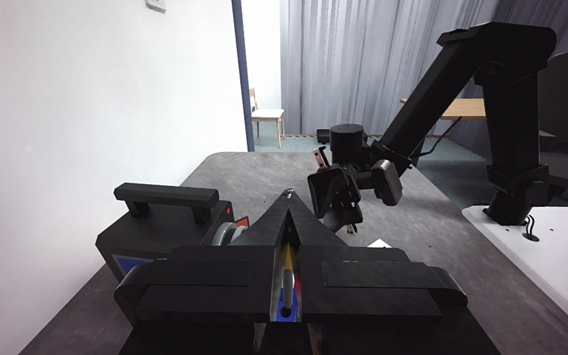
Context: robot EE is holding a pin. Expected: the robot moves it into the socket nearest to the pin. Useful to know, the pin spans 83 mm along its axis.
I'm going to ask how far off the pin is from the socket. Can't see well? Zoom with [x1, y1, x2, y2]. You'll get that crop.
[240, 250, 340, 350]
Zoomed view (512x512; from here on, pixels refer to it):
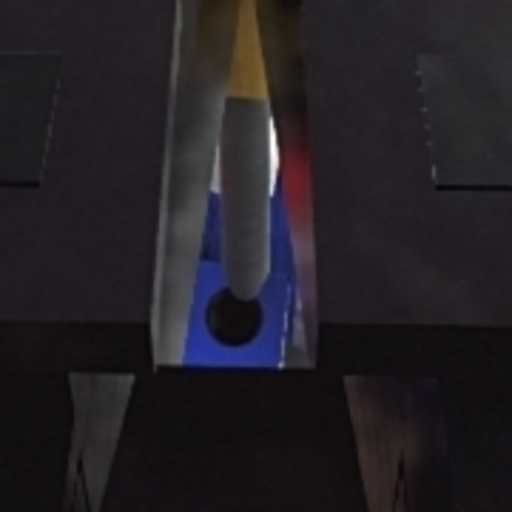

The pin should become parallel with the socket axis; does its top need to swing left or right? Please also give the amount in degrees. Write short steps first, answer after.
Bottom at (245, 286)
50 mm back along its center line: (244, 56)
If it were straight, that would be at (242, 58)
The difference has a component of 2.2 px right
At about 7.93 px/mm, that's 2.2 / 7.93 = 0.3 mm
Its top leans asin(0.3 / 50) = 0° that way
Answer: 0 degrees

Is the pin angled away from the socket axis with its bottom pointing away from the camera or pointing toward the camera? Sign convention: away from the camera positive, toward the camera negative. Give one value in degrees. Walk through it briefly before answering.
If it were straight, the pin would be seen about 29° from end-on
It's seen about 30° from end-on
Its top leans 30 - 29 = 1° away from the camera, so its bottom points toward the camera
Answer: -1

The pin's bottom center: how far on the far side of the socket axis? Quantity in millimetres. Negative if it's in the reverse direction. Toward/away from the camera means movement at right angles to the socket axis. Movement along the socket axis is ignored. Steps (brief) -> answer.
Bottom at (245, 286), socket at (234, 316)
Gap along the axis ≈ 14.6 mm
Pushed straight in, it lands at (246, 340)
Its miss has a component of 24.8 px toward the camera
Scale that way ≈ 6.74 px/mm
Offset = 24.8 / 6.74 = 3.7 mm
Answer: -3.7

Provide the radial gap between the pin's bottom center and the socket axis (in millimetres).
4.1 mm
